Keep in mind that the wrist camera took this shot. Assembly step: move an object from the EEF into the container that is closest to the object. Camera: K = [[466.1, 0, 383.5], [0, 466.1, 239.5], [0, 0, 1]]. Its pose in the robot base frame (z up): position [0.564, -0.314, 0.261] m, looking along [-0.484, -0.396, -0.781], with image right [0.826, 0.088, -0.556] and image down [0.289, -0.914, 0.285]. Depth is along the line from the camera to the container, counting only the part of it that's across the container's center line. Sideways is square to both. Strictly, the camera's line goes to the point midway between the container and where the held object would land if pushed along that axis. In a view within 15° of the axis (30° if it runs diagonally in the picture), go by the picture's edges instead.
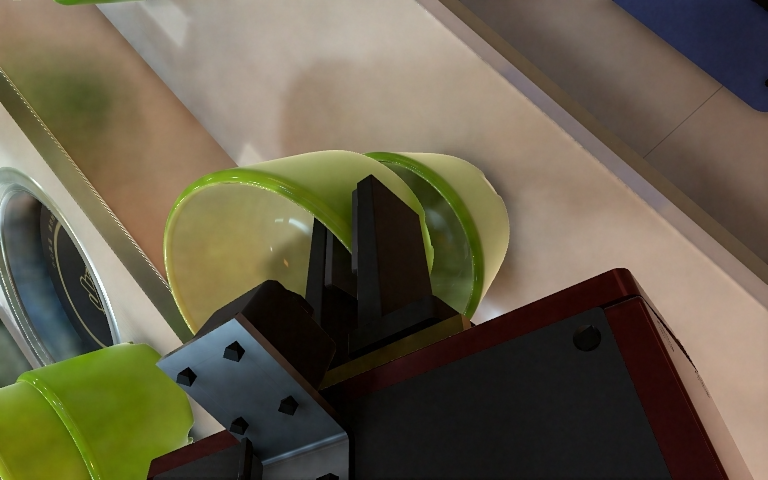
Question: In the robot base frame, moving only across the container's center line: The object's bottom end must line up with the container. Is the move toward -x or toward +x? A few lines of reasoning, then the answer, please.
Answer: Move toward the bottom of the picture ≈ 17.6 mm, along [0.63, -0.78, 0.00]
Move away from the viewer ≈ -1.2 mm, along [-0.78, -0.63, 0.00]
x: 17.6 × 0.63 + -1.2 × -0.78 = 12.0 mm
Answer: +x
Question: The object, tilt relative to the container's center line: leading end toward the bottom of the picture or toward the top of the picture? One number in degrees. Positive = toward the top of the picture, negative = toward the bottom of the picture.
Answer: +10
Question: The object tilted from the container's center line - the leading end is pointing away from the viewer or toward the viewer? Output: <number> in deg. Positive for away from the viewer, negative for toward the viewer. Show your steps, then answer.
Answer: If it were straight, the object would be seen about 42° from end-on
It's seen about 39° from end-on
Its rear end leans 42 - 39 = 3° toward the viewer, so its leading end points away from the viewer
Answer: +3
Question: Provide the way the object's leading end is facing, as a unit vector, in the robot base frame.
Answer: [-0.16, 0.10, -0.98]
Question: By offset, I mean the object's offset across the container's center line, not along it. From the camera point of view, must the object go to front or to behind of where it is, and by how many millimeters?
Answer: To front, 1.2 mm
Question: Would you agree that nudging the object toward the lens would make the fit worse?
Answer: No
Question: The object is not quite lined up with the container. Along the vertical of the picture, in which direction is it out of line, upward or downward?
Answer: Upward
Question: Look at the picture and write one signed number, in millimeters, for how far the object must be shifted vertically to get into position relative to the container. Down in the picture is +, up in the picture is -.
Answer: +17.6 mm
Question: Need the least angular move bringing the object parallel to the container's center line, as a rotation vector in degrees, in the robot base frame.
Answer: [-6, -9, 0]
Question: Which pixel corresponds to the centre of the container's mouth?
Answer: [382, 258]
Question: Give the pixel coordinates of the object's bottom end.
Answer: [350, 236]
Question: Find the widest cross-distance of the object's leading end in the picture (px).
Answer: 177
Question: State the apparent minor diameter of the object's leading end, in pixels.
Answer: 138
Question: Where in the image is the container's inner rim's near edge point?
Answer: [459, 221]
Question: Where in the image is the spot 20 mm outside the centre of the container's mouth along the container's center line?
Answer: [359, 270]
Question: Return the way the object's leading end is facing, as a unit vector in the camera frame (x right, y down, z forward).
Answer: [0.42, -0.42, 0.81]
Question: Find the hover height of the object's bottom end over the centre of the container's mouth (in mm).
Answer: 13.1
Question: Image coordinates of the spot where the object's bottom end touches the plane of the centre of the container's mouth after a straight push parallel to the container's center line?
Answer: [365, 229]
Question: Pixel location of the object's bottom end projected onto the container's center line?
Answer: [367, 266]
